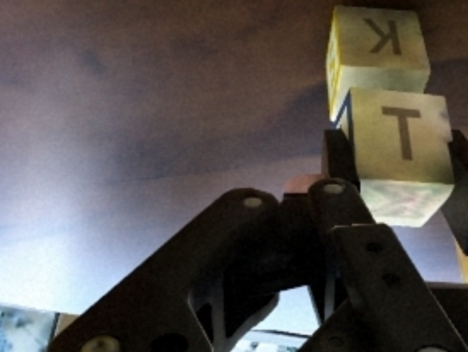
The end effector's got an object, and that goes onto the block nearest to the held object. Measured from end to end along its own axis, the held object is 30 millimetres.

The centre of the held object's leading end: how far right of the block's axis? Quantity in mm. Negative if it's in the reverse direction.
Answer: 1

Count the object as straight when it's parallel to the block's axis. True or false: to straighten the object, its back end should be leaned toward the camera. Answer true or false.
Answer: true

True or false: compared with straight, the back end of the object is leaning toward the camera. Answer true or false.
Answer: false

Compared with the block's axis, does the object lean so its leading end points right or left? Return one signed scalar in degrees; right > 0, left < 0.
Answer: 1

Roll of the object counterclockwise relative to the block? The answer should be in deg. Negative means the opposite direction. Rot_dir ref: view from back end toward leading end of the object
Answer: -6

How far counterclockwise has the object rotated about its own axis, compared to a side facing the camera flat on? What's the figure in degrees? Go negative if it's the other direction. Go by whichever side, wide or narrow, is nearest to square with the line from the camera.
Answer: -21

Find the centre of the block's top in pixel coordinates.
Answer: (378, 98)

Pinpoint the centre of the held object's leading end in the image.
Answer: (382, 117)

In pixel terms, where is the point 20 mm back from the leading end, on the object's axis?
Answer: (388, 173)

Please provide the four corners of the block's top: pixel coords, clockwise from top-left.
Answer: (340, 65), (432, 69), (411, 127), (329, 124)

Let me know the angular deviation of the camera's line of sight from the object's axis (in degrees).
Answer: 57

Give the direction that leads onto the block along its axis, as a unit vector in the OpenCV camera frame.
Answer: [-0.01, -0.78, 0.62]

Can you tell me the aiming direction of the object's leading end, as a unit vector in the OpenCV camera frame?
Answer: [-0.01, -0.84, 0.54]

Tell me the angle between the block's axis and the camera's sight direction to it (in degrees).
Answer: 49

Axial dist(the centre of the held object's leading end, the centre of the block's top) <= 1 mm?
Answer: No

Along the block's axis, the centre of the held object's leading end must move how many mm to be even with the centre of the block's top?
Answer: 10 mm

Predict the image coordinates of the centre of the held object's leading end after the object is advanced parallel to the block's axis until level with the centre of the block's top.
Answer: (379, 93)
